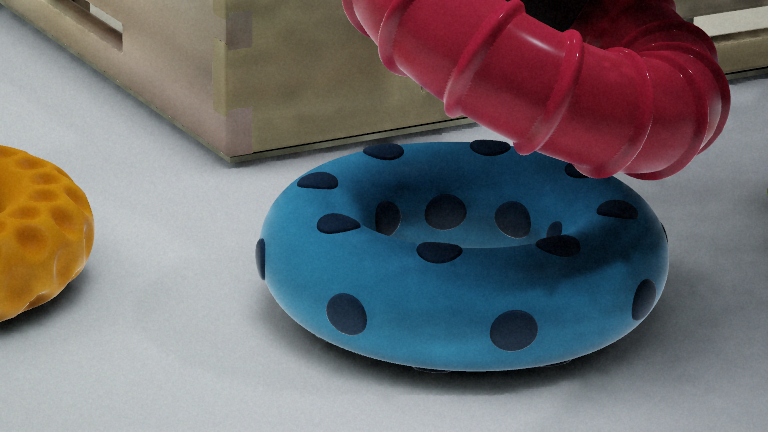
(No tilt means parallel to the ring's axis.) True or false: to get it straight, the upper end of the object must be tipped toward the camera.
False
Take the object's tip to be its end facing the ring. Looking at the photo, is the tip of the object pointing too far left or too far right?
It's pointing too far left.
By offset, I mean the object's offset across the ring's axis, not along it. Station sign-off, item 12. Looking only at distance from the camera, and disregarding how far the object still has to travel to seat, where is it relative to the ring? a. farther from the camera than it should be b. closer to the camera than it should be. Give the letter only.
a
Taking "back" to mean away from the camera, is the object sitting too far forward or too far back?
too far back
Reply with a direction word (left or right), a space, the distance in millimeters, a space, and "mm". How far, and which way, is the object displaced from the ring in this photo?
right 8 mm
